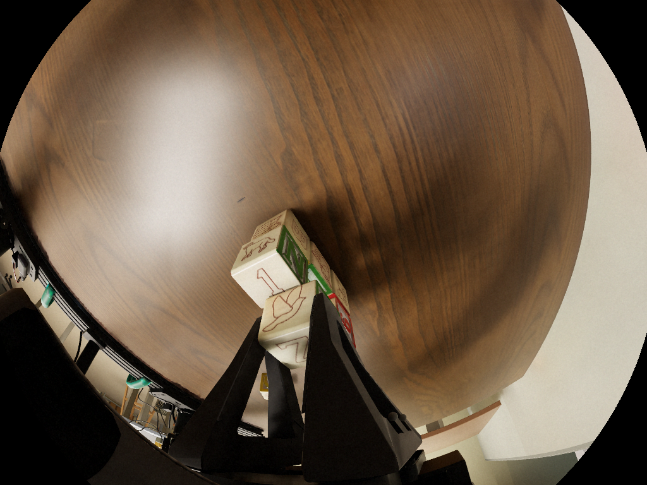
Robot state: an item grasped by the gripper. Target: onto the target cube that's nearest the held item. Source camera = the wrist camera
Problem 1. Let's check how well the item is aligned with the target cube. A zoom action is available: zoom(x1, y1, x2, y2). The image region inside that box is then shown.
zoom(170, 190, 410, 430)
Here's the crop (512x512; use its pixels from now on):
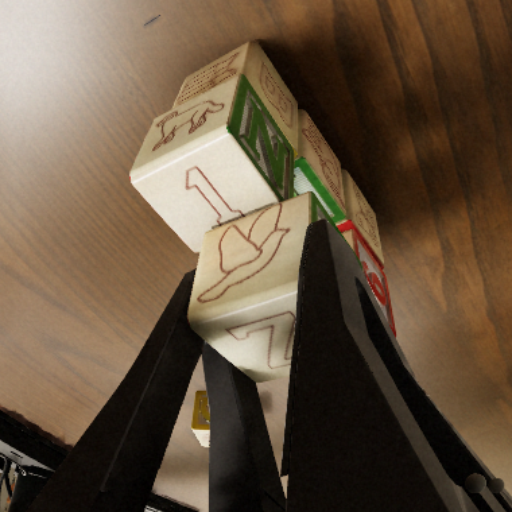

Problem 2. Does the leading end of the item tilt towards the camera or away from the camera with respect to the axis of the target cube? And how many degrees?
0°

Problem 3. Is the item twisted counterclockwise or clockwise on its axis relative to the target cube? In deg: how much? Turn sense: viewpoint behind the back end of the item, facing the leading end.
clockwise, 2°

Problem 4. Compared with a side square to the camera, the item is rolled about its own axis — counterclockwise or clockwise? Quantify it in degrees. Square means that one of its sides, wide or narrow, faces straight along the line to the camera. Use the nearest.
counterclockwise, 31°

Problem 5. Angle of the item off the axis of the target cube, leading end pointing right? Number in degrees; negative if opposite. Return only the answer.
1

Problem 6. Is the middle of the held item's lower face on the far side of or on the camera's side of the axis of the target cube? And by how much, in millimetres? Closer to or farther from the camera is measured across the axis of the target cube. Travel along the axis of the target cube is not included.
camera's side, 13.8 mm

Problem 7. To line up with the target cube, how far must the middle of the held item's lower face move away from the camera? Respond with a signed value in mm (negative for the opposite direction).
13.8

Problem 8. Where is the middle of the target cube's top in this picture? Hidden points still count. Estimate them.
[286, 207]

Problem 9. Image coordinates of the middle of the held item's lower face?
[285, 247]

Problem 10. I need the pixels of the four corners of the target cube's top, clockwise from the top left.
[221, 194], [303, 155], [349, 219], [272, 251]

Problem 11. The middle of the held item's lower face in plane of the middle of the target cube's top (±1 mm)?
no

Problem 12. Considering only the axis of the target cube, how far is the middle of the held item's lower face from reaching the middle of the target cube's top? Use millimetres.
31.4 mm

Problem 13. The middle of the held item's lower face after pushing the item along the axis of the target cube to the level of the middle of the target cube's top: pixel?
[287, 173]
